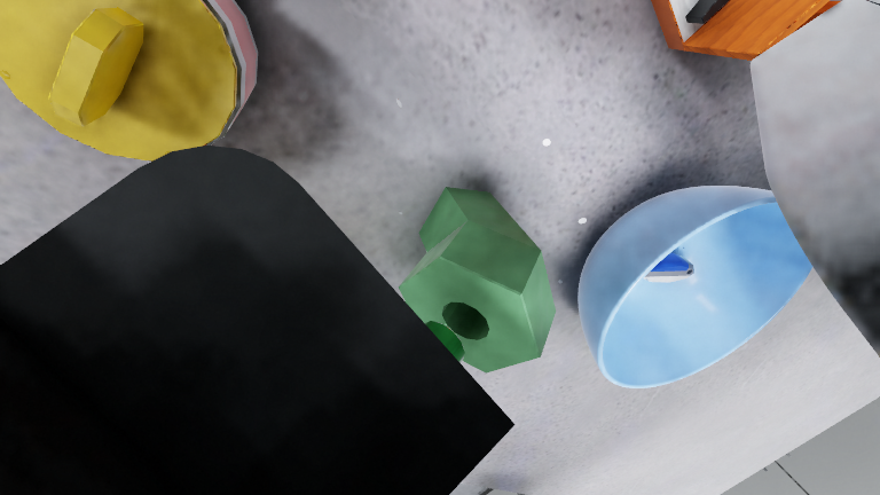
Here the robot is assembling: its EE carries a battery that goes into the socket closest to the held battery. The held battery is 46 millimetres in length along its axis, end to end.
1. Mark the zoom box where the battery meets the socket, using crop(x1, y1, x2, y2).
crop(390, 230, 560, 400)
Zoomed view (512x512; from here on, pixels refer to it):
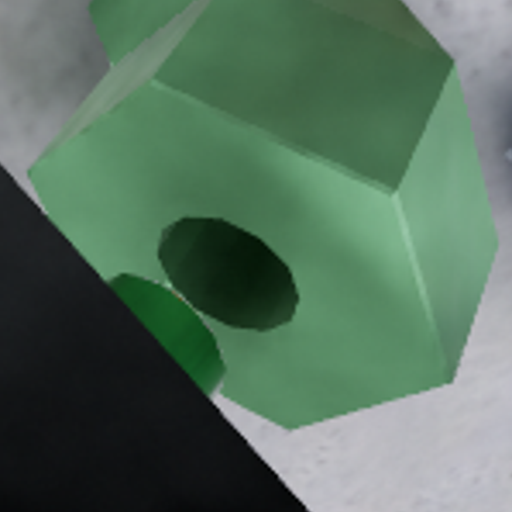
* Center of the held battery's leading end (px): (168, 327)
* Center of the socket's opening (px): (226, 275)
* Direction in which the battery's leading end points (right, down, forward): [0.60, -0.53, 0.60]
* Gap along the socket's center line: 18 mm
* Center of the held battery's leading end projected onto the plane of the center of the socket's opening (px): (234, 214)
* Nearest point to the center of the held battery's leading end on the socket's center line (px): (162, 387)
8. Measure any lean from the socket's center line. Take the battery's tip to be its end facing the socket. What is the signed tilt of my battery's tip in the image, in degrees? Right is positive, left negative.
9°
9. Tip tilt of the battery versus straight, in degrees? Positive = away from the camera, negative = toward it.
-5°
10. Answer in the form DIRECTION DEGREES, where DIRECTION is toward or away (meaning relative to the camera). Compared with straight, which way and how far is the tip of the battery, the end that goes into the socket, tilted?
toward 5
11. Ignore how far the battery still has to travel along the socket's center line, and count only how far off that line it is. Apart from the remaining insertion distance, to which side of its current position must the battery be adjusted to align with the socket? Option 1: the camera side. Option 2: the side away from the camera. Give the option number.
2
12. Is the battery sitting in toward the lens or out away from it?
in
